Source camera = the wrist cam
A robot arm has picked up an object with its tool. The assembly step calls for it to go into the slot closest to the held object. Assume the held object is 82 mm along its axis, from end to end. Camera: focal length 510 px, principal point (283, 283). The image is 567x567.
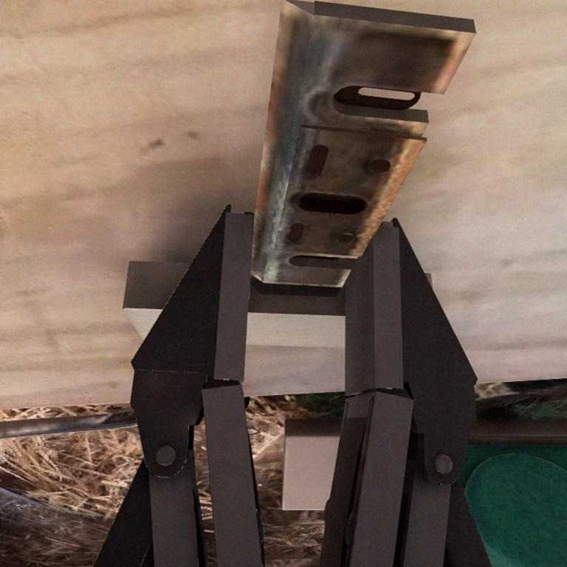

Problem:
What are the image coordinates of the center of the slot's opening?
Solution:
(294, 286)
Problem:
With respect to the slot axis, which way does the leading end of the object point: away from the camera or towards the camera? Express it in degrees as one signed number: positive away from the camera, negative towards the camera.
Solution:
-3.5
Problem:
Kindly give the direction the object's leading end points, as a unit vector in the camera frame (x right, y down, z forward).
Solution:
[-0.12, 0.42, 0.90]
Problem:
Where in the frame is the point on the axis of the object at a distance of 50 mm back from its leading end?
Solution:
(332, 167)
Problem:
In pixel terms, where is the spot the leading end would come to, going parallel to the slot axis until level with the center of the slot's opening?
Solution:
(293, 287)
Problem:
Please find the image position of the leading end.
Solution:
(295, 279)
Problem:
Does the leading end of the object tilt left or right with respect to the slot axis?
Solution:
Left
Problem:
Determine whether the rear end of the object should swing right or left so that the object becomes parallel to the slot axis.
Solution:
Left
